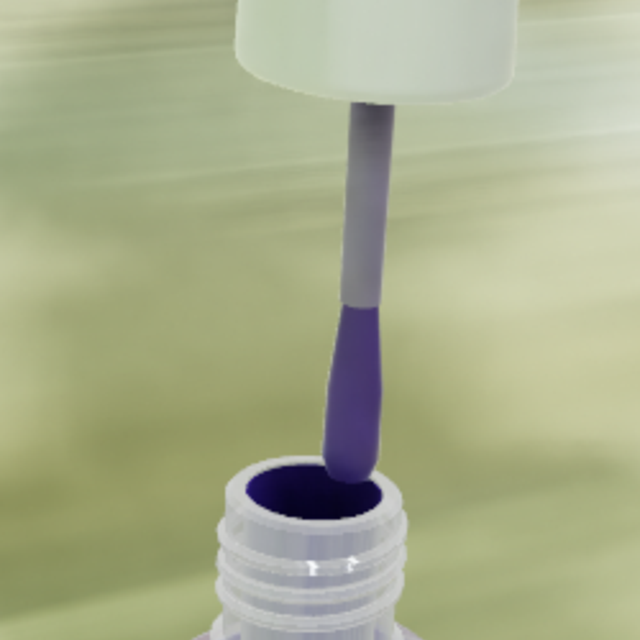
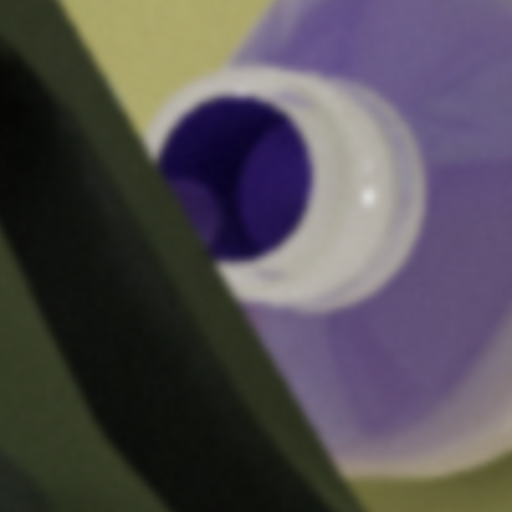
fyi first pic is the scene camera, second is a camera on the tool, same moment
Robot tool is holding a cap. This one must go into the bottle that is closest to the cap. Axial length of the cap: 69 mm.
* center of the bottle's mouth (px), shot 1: (314, 490)
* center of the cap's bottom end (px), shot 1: (349, 475)
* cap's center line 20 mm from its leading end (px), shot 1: (367, 188)
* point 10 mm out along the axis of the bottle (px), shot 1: (321, 351)
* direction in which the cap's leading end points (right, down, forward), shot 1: [-0.09, 0.87, 0.49]
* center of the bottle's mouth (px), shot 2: (232, 178)
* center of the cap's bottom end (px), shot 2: (196, 218)
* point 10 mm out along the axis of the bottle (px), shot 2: (162, 166)
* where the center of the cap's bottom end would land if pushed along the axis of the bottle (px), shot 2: (200, 219)
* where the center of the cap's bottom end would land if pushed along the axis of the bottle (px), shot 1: (349, 481)
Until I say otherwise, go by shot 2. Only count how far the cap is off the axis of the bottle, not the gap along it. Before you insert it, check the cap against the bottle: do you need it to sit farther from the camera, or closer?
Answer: Closer
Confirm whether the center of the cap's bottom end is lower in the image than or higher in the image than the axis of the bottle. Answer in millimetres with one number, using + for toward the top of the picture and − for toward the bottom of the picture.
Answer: -2
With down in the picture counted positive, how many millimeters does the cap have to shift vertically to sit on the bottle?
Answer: -2 mm
